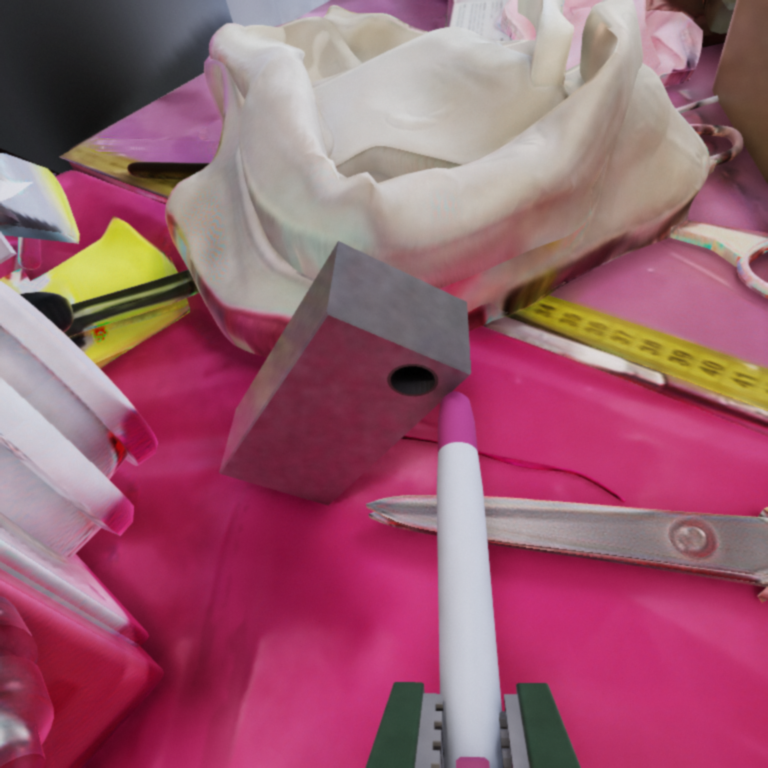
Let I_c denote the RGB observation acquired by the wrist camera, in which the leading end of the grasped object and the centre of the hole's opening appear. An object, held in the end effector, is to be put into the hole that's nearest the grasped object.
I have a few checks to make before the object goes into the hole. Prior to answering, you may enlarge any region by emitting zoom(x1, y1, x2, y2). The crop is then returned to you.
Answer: zoom(380, 320, 580, 520)
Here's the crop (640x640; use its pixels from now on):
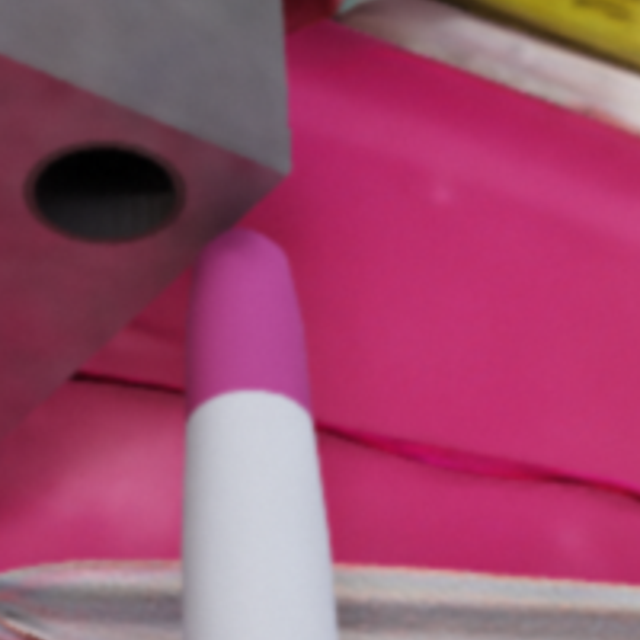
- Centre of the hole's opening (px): [104, 194]
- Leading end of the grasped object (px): [239, 247]
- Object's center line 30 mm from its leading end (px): [257, 600]
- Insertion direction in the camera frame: [0.05, -0.77, 0.63]
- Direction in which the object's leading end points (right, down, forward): [0.05, -0.70, 0.72]

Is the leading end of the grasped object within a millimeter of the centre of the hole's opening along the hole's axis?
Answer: Yes
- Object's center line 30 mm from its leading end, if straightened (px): [252, 628]
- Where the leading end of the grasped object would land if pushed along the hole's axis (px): [239, 237]

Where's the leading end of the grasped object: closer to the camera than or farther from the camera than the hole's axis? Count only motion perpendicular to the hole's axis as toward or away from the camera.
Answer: Farther

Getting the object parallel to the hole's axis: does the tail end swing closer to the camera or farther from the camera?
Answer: Farther
